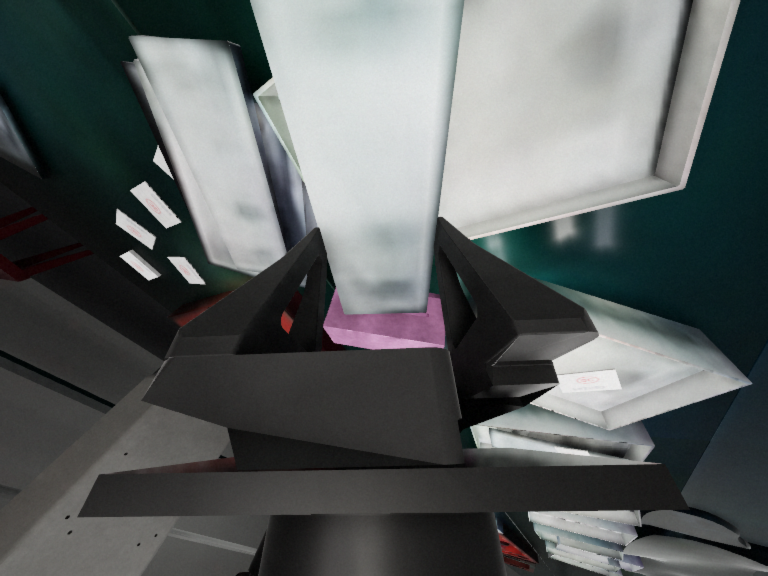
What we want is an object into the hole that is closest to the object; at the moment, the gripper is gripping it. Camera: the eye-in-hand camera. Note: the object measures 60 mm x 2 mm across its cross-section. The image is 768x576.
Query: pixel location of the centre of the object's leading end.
(385, 312)
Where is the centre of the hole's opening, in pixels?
(388, 309)
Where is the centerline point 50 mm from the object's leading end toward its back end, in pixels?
(380, 258)
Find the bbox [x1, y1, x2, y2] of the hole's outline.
[349, 302, 428, 317]
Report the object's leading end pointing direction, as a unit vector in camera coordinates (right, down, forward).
[0.06, 0.69, 0.72]
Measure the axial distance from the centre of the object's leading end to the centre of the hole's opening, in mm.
7 mm
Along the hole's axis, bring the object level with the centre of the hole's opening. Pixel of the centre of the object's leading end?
(385, 316)
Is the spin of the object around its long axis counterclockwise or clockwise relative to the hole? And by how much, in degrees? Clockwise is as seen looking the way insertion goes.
counterclockwise, 9.8°
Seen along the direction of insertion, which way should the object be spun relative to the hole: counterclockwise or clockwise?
It should be spun clockwise.
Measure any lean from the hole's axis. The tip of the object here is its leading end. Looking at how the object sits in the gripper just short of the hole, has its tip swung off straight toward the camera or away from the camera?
Its tip has swung 12.6° toward the camera.
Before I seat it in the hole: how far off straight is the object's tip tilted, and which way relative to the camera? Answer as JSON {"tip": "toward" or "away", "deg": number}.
{"tip": "toward", "deg": 12.6}
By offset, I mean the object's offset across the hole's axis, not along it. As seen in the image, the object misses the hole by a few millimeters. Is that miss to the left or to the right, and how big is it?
To the left, 3 mm
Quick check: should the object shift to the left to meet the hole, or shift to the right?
It should shift to the right.
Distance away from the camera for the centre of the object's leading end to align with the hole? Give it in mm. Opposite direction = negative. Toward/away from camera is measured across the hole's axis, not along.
+5
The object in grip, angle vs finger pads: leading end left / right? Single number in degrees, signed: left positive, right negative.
-0.5
